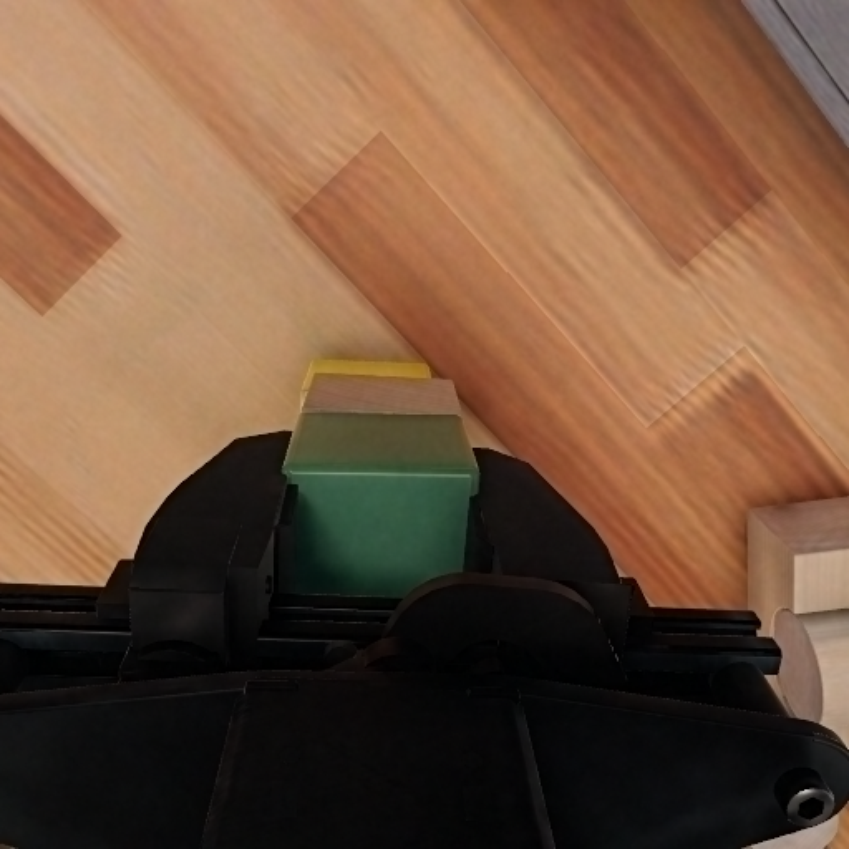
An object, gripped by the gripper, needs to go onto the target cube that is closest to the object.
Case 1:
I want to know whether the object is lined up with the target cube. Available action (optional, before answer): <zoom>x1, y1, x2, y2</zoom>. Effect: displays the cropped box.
<zoom>180, 300, 490, 610</zoom>
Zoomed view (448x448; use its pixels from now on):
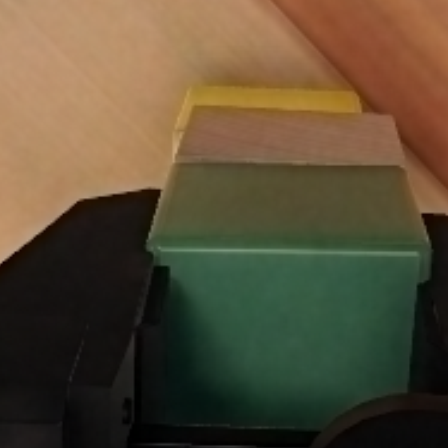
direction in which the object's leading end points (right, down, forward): [-0.05, -0.30, 0.95]
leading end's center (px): (287, 274)
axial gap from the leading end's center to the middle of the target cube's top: 8.2 mm
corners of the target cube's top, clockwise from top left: (173, 155), (410, 168), (393, 377), (167, 367)

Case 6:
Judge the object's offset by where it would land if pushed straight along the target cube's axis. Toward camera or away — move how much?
2.5 mm away from the camera.
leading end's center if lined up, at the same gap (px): (285, 293)
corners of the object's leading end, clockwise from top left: (168, 158), (408, 163), (398, 382), (170, 381)
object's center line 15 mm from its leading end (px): (287, 323)

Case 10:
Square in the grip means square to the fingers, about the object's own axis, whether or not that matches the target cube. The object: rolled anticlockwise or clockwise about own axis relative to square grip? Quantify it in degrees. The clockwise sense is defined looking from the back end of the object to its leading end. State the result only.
2.0 degrees anticlockwise
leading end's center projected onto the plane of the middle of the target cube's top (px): (287, 251)

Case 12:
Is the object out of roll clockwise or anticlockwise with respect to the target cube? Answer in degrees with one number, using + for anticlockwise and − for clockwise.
1.9

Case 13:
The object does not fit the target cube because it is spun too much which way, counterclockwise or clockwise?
counterclockwise
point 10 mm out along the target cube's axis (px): (285, 298)
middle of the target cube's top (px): (286, 269)
